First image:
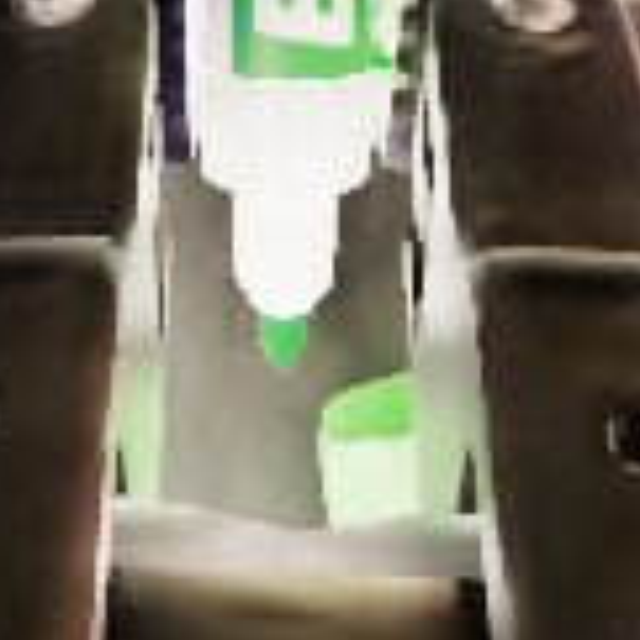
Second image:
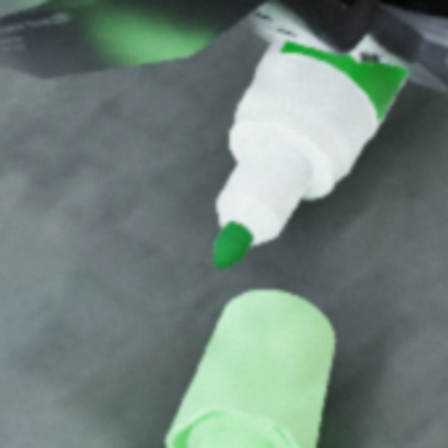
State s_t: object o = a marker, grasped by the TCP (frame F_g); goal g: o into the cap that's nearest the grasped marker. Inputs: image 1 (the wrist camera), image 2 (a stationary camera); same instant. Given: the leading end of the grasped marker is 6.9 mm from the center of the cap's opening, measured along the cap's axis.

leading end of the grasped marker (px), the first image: [283, 366]
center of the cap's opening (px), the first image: [392, 406]
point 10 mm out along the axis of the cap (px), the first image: [369, 303]
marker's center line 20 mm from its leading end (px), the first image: [284, 160]
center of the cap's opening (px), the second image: [278, 331]
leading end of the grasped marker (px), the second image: [219, 266]
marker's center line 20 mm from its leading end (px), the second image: [284, 155]
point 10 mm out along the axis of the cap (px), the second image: [294, 278]
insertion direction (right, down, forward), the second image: [-0.16, 0.70, -0.70]
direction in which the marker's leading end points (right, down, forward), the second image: [-0.38, 0.74, -0.56]
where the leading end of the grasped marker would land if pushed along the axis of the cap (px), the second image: [207, 303]
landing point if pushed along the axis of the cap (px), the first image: [298, 439]
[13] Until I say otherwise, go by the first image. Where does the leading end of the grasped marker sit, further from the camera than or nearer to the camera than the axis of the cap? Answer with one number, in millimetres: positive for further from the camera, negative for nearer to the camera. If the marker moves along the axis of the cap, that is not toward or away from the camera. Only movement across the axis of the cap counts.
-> -3
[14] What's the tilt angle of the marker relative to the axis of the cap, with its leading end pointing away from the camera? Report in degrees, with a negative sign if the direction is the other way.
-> 9
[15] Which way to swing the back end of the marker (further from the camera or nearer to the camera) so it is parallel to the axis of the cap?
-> further
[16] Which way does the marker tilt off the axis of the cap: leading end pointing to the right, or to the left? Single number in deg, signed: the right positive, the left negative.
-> -12
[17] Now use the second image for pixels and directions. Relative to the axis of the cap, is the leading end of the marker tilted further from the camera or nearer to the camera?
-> further
